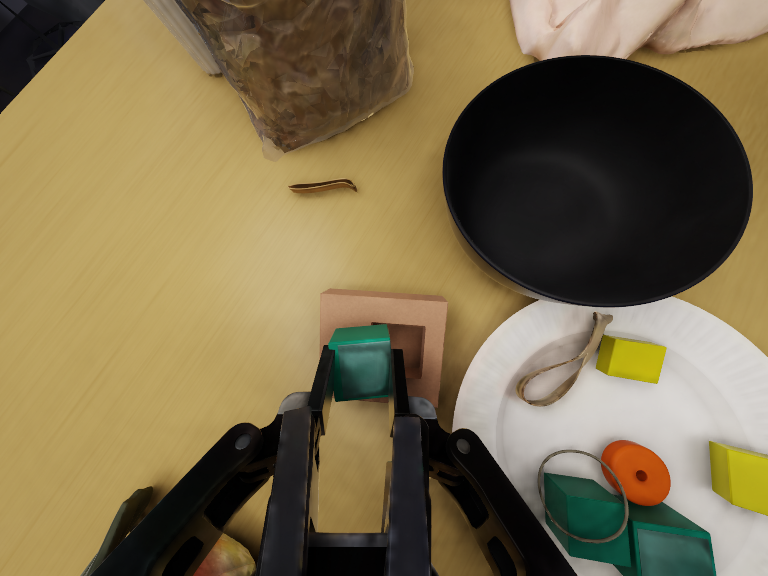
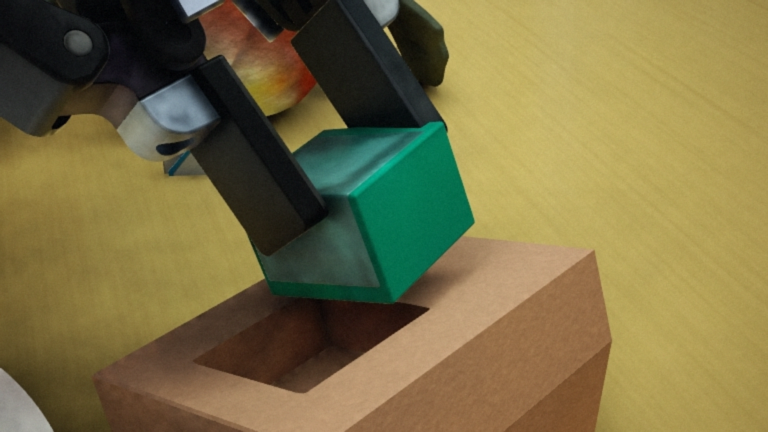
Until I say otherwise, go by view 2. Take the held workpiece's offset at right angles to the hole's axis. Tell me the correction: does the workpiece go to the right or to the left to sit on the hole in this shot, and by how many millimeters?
To the left, 17.7 millimeters
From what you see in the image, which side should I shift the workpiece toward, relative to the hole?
The left
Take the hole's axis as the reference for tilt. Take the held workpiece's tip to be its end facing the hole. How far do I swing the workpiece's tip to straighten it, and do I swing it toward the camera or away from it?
4°, toward the camera
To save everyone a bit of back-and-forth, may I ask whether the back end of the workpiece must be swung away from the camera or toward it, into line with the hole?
Away
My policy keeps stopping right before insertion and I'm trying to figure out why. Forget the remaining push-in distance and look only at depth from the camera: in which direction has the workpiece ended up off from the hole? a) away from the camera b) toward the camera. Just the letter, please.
a
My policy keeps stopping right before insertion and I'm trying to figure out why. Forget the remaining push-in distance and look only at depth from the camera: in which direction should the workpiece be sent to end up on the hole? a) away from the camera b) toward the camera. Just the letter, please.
b
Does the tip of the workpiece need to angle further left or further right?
Further left
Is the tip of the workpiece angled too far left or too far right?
Too far right
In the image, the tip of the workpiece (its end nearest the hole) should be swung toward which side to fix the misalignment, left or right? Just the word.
left
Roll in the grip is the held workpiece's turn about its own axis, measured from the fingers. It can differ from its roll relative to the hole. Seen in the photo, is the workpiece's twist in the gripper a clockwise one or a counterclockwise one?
It's a counterclockwise twist.
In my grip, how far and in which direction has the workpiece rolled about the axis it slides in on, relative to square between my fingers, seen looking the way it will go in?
8° counterclockwise
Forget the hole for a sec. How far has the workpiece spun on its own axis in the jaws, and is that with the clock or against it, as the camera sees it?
8 degrees against the clock
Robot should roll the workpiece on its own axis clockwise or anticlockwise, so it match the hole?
clockwise
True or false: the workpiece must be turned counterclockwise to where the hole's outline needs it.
False
